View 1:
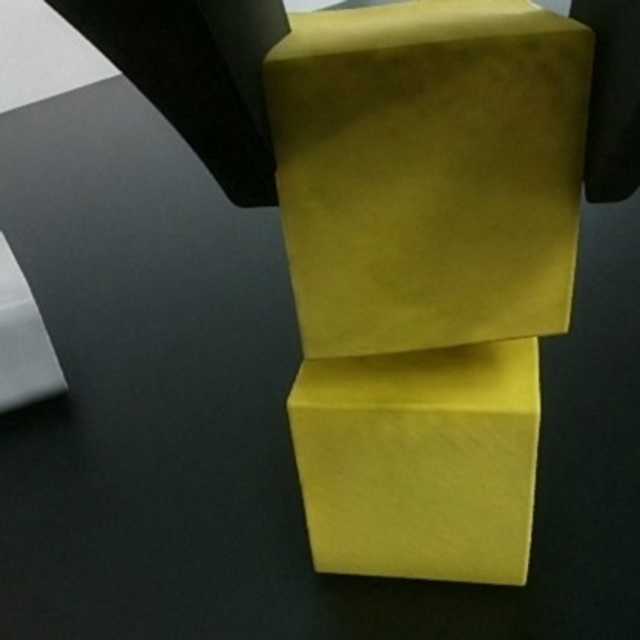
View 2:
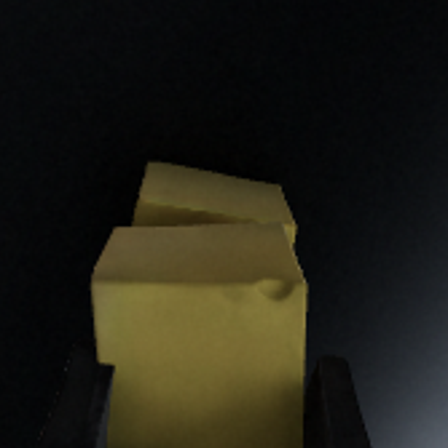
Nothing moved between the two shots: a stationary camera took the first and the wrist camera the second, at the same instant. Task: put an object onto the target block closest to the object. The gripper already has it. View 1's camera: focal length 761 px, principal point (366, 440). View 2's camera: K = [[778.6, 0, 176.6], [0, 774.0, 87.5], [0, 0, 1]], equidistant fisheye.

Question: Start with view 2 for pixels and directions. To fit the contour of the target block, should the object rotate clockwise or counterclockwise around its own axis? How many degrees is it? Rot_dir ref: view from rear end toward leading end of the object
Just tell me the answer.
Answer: Clockwise, 14.0 deg

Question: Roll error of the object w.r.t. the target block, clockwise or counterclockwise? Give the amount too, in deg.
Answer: Counterclockwise, 14.0 deg

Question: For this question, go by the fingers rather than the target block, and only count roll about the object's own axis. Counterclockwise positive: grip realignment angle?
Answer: -7.4°

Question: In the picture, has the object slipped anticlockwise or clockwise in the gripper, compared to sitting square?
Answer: anticlockwise
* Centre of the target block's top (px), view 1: (420, 339)
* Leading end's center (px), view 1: (419, 290)
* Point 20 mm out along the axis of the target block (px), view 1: (415, 209)
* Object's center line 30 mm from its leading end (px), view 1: (411, 60)
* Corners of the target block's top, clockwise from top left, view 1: (330, 287), (535, 287), (539, 408), (281, 401)
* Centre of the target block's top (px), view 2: (202, 288)
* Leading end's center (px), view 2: (202, 304)
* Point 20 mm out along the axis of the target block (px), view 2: (201, 326)
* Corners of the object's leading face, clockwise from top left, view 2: (112, 227), (284, 219), (287, 375), (125, 381)
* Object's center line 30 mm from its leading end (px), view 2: (201, 370)
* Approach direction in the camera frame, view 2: [0.04, -0.11, 0.99]
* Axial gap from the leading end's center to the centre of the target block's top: 8.1 mm
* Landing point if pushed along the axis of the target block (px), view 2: (202, 290)
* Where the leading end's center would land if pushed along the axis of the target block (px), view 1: (421, 340)
